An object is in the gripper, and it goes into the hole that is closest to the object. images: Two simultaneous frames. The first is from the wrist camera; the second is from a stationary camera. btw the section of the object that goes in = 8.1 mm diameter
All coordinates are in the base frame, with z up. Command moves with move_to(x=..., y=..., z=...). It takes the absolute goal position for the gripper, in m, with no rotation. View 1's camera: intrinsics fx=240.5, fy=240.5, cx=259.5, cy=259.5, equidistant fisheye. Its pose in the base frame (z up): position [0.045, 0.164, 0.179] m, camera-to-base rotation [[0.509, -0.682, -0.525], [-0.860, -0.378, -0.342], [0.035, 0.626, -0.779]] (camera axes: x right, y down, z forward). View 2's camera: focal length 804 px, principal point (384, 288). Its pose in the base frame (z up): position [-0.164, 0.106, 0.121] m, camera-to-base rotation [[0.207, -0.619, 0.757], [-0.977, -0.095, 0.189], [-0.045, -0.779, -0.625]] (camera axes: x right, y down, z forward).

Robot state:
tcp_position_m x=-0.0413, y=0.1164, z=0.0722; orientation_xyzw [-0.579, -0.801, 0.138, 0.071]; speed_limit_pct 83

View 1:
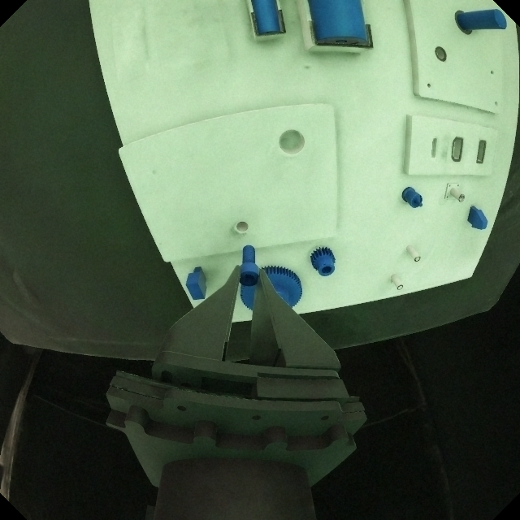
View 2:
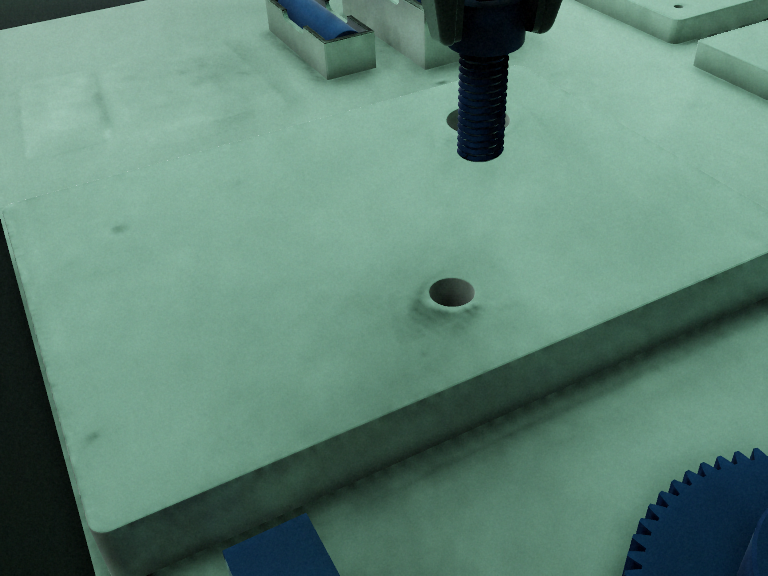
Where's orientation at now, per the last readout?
[-0.579, -0.801, 0.138, 0.071]
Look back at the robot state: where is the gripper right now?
x=-0.0413, y=0.1164, z=0.0722
